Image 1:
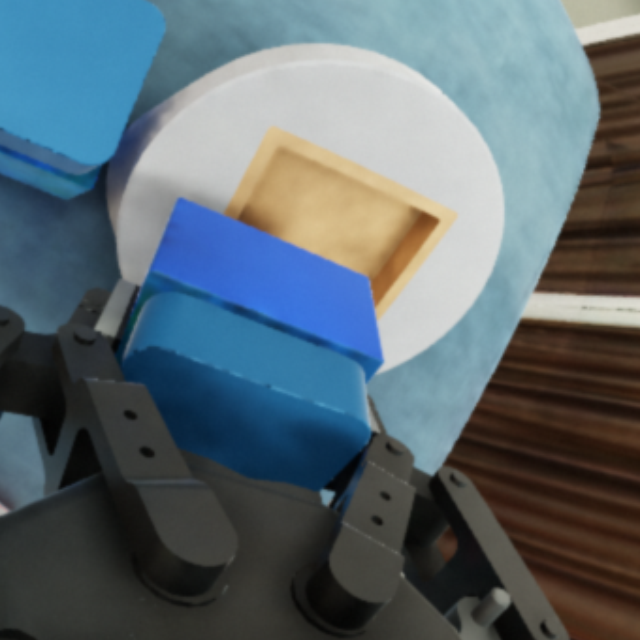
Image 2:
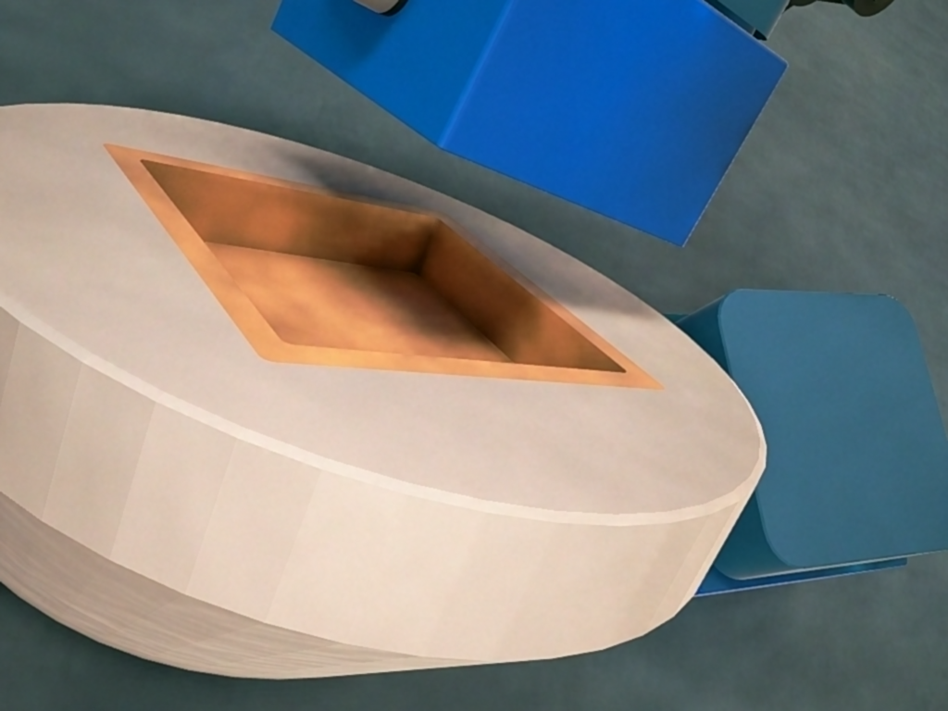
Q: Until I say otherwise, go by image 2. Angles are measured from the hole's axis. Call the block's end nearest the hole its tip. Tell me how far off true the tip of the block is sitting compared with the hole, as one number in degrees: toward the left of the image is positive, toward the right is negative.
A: 5°

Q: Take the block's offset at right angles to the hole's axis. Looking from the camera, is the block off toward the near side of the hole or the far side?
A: Far side

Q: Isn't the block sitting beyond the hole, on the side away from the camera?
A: Yes

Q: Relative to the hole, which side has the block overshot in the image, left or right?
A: Right

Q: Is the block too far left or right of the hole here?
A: right

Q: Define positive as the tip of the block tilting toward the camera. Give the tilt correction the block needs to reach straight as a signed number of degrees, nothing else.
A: -4

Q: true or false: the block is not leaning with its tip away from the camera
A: true

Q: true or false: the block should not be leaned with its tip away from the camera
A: false
